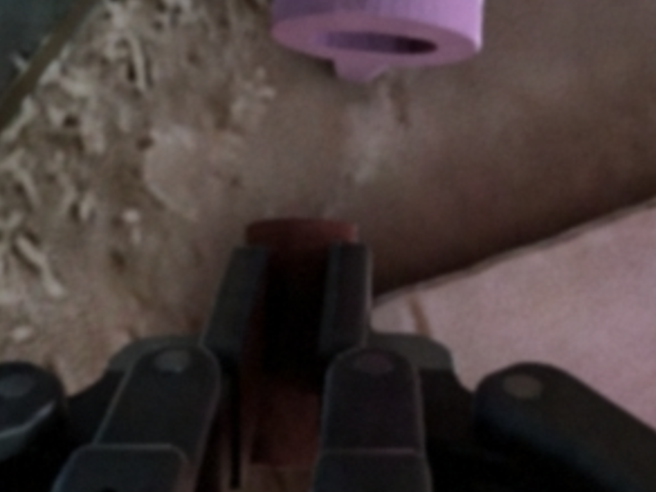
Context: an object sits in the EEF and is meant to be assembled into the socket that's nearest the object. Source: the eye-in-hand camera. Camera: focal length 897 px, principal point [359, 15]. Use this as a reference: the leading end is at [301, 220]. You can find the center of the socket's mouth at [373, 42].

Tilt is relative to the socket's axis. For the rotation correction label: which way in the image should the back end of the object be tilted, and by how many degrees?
Left, 5°
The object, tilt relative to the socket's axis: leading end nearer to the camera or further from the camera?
Further
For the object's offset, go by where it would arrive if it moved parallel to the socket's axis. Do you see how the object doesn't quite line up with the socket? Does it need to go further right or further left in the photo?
It needs to go further right.
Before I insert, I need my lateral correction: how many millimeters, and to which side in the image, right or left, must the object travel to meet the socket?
10.3 mm, right
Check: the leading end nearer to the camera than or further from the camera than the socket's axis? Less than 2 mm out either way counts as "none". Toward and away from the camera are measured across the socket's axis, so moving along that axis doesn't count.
Further
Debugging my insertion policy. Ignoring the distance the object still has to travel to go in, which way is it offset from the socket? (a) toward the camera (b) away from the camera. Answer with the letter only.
b
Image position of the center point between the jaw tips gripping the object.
[300, 296]
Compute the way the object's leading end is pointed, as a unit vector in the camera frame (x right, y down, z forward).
[0.00, -0.95, 0.32]
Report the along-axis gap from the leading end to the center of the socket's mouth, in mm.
32.7 mm
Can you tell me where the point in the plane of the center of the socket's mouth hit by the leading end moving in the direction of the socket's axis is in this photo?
[318, 45]
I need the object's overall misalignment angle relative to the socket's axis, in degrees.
6 deg
